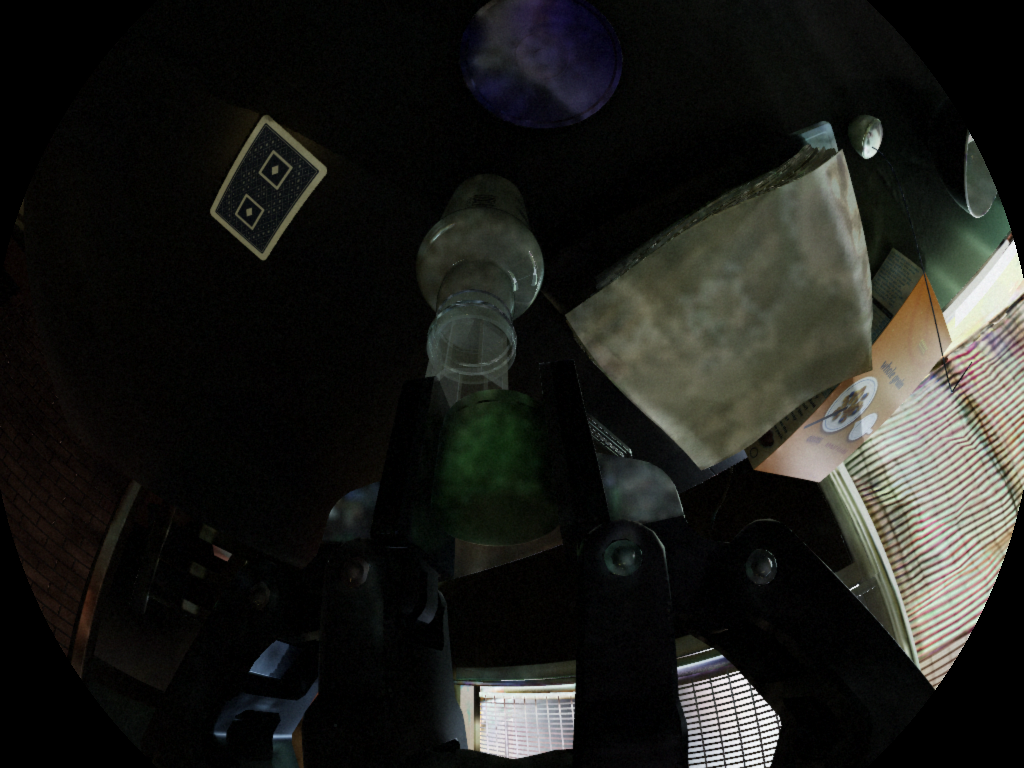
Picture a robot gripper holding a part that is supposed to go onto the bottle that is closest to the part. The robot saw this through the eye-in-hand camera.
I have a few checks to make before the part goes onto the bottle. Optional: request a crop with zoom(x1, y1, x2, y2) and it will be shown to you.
zoom(340, 310, 600, 570)
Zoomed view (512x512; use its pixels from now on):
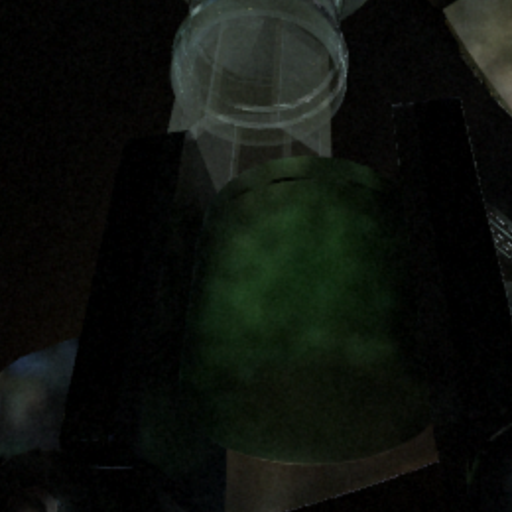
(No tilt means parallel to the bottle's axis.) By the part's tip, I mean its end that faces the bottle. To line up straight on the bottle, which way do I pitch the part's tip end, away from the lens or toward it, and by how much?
Toward the lens, 4°
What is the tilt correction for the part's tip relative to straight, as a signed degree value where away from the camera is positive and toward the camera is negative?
-4°
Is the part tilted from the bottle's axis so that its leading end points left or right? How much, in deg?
1 deg right
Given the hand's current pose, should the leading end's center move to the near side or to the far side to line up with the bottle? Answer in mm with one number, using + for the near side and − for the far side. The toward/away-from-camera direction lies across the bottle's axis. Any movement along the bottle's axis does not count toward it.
3.2
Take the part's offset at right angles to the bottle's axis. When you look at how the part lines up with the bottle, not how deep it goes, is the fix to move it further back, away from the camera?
No
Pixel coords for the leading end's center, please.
(311, 238)
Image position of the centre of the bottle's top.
(249, 177)
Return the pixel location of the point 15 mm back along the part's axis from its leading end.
(310, 346)
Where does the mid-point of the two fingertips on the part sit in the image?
(306, 177)
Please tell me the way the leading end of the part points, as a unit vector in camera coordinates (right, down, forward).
[-0.02, -0.63, 0.77]
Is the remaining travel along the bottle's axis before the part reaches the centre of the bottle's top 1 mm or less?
No
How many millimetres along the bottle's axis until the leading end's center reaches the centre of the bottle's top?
6.2 mm
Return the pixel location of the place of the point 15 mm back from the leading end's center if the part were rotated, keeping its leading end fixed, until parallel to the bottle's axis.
(311, 352)
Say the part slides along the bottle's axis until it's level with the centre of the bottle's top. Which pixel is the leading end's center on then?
(311, 198)
